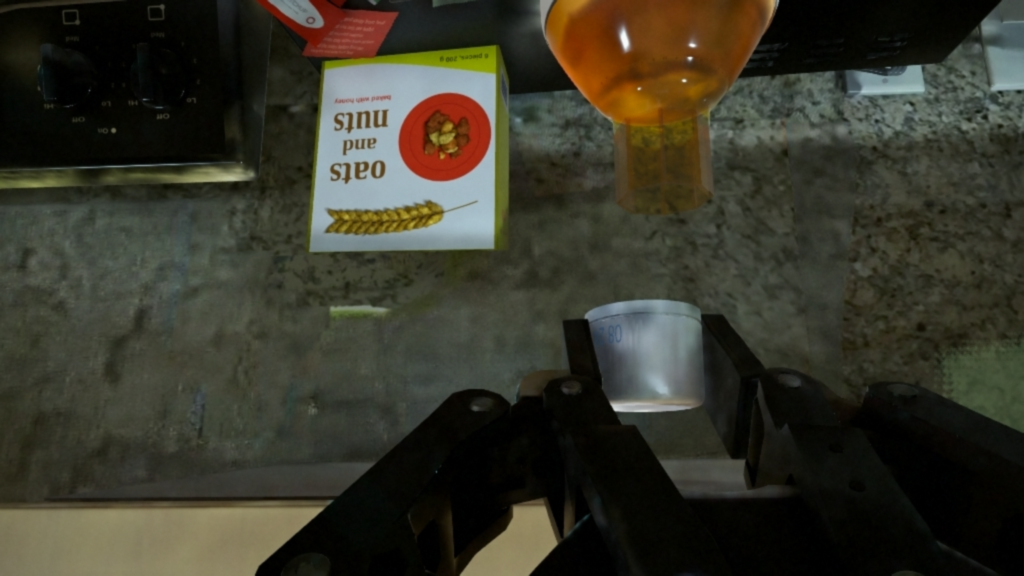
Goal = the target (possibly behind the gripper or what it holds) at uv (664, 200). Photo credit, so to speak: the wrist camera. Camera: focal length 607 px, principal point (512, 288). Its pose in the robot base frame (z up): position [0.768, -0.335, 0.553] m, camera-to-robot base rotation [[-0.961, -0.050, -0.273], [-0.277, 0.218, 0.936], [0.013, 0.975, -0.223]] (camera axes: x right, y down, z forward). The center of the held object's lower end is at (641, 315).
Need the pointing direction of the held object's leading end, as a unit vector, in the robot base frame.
[-0.05, 0.07, -1.00]

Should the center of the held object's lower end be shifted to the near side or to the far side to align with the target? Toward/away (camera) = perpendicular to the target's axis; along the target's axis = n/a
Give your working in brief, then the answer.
Leading end at (641, 315), target at (664, 200)
Gap along the axis ≈ 30.1 mm
Pushed straight on, it lands at (635, 210)
Its miss has a component of 7.1 px to the far side
Scale that way ≈ 1.24 px/mm
Offset = 7.1 / 1.24 = 5.7 mm
Final answer: near side

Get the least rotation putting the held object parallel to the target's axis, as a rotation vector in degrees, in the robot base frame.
[-4, -3, 0]

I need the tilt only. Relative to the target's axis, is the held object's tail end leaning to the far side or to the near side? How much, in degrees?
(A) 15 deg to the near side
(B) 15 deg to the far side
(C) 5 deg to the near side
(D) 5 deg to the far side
C

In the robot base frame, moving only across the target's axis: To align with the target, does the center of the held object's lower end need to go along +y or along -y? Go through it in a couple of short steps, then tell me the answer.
Move right ≈ 8.0 mm, along [-0.87, -0.50, 0.00]
Move to the far side ≈ -5.7 mm, along [-0.50, 0.87, 0.00]
y: 8.0 × -0.5 + -5.7 × 0.87 = -9.0 mm
Final answer: -y

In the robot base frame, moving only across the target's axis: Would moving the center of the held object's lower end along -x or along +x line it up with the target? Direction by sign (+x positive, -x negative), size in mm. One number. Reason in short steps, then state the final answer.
Move right ≈ 8.0 mm, along [-0.87, -0.50, 0.00]
Move to the far side ≈ -5.7 mm, along [-0.50, 0.87, 0.00]
x: 8.0 × -0.87 + -5.7 × -0.5 = -4.1 mm
Final answer: -4.1

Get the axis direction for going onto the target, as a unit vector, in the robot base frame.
[0.00, 0.00, -1.00]
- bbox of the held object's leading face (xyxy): [584, 299, 700, 328]
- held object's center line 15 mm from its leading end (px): (644, 370)
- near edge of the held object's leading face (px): (639, 299)
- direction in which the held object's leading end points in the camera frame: [0.01, -0.95, 0.30]
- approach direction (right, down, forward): [-0.01, -0.97, 0.22]
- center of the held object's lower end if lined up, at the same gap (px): (672, 310)
